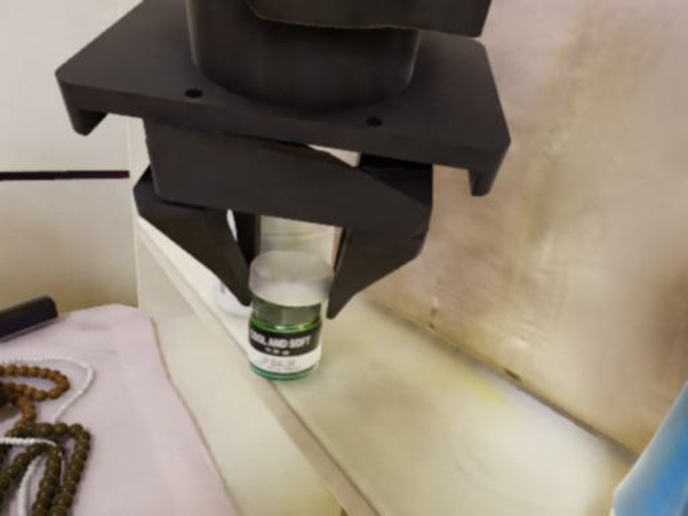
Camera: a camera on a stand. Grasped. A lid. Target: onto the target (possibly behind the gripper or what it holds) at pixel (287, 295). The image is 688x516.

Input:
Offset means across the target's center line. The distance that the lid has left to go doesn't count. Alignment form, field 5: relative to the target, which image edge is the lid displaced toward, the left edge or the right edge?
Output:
Right edge
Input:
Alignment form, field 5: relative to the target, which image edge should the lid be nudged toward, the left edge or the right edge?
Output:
Left edge
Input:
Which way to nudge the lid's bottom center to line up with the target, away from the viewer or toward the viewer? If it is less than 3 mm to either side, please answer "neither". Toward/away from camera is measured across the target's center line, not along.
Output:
neither
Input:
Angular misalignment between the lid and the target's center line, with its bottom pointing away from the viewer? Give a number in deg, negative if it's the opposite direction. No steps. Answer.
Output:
5
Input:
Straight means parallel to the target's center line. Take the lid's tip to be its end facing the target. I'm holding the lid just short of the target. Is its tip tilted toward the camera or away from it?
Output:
Away from the camera.
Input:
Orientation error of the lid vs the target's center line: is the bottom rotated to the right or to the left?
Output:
Left
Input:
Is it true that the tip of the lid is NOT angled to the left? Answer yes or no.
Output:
no
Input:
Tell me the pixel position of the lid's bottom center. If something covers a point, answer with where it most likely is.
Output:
(290, 287)
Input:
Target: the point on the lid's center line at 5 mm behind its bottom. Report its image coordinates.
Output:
(292, 275)
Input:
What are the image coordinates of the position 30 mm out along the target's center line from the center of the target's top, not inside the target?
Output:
(290, 222)
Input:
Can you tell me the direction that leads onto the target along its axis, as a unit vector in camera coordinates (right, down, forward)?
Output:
[-0.08, 0.95, 0.30]
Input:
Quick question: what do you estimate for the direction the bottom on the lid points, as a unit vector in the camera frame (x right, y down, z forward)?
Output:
[-0.14, 0.92, 0.37]
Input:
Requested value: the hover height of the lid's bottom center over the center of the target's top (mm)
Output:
4.3
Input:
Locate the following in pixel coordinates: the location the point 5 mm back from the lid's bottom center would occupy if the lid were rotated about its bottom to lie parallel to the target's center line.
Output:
(291, 275)
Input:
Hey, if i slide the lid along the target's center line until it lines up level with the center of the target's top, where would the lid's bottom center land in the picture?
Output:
(290, 297)
